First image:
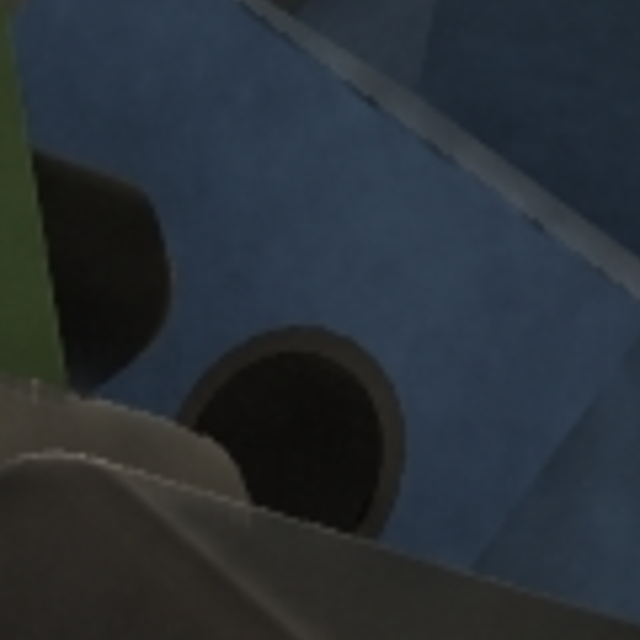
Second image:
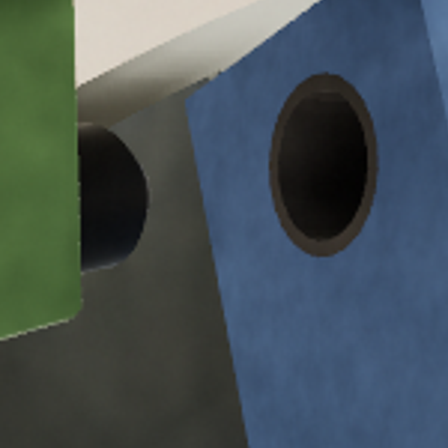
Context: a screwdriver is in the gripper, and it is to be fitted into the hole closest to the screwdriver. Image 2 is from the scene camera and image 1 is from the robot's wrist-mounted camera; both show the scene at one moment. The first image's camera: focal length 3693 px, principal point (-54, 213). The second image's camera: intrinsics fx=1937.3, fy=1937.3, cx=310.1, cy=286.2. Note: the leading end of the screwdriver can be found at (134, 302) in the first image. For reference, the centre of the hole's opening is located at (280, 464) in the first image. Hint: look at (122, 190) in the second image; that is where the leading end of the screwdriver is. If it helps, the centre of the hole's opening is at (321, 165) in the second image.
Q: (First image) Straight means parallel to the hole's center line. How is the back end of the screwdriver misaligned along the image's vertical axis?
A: Tilted down
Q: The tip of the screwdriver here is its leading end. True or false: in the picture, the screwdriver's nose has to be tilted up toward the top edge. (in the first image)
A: False
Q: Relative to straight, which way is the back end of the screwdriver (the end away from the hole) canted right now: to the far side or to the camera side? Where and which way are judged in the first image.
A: Far side
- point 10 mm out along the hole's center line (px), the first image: (171, 414)
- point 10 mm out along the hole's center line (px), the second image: (216, 162)
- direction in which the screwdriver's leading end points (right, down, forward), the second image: [0.64, -0.17, 0.75]
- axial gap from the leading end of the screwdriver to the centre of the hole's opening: 1.63 cm
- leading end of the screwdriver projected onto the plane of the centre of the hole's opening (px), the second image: (295, 193)
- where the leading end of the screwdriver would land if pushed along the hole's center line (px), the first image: (314, 390)
